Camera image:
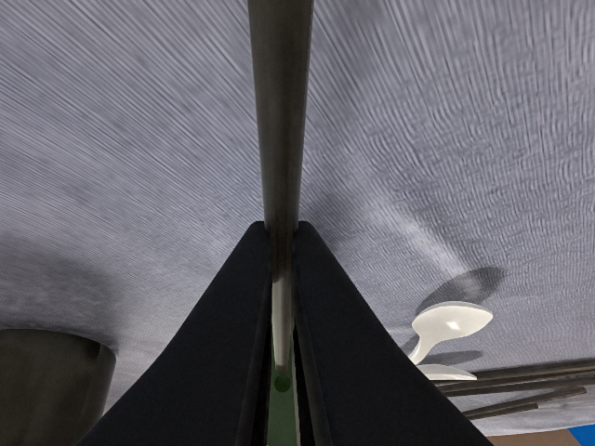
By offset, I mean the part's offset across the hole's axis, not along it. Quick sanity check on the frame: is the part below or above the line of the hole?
Above
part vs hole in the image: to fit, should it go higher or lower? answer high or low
low
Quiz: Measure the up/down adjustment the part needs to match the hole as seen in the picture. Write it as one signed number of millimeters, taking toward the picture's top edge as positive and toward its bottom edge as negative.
-4.3 mm
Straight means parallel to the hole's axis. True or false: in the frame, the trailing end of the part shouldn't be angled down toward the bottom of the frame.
True
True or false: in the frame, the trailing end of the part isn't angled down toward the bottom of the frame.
False
